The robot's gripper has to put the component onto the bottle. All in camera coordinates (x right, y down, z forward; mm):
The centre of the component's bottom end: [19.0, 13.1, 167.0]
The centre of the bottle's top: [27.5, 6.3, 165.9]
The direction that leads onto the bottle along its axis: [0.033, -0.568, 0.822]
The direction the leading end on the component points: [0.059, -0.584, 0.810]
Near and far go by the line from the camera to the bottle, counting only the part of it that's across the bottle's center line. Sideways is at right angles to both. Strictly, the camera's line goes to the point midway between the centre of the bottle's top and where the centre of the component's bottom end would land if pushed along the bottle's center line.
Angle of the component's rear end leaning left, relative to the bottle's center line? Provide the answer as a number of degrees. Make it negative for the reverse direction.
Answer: 2
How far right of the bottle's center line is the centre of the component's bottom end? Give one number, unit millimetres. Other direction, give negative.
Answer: -9.4
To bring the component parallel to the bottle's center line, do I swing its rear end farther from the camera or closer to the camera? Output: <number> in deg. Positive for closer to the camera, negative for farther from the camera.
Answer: 1
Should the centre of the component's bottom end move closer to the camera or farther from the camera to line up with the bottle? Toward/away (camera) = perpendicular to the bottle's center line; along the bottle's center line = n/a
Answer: Closer
